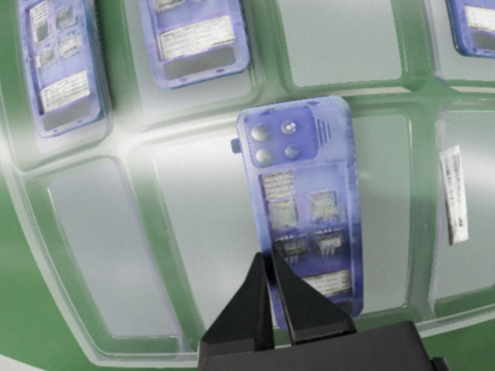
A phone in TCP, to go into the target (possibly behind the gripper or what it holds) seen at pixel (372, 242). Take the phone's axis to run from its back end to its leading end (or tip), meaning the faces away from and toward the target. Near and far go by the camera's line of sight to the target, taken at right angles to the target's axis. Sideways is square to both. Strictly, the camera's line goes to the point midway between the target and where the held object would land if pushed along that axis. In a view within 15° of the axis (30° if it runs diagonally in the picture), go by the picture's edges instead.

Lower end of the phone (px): (302, 220)
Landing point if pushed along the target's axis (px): (302, 219)
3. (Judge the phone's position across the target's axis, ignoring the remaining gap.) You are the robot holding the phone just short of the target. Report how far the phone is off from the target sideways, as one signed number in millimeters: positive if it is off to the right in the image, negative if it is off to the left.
-31.0 mm
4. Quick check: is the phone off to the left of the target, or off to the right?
It's off to the left.
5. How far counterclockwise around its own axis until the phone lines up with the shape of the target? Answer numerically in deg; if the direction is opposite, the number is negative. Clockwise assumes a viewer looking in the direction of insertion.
-1
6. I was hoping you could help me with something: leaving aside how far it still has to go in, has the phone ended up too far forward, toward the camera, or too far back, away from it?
forward
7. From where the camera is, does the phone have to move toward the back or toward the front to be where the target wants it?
back
